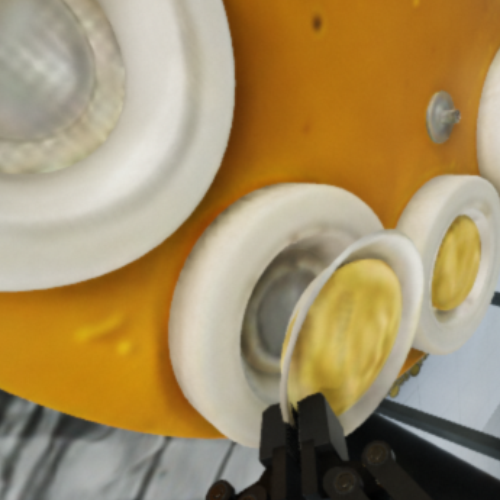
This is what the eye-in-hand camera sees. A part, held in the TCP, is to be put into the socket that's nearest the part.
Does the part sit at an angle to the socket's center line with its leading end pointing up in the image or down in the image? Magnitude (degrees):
Up, 4 degrees
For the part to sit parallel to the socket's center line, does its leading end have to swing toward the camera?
No
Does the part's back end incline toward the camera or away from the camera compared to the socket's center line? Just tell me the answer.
Away
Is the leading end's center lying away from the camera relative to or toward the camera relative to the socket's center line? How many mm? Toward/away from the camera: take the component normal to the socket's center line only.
Toward, 7 mm
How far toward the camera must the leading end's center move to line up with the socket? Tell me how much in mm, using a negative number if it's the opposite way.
-7
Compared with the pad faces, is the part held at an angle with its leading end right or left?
Left
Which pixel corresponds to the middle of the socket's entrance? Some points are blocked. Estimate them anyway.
[316, 322]
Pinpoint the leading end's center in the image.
[331, 325]
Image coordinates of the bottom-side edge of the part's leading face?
[302, 389]
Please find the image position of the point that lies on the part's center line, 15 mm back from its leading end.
[366, 342]
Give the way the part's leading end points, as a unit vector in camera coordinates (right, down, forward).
[-0.71, -0.30, 0.64]
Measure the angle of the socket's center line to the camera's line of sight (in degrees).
50 degrees
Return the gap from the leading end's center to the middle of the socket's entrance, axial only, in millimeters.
13 mm
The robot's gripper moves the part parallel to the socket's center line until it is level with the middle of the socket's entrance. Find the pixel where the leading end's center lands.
[306, 315]
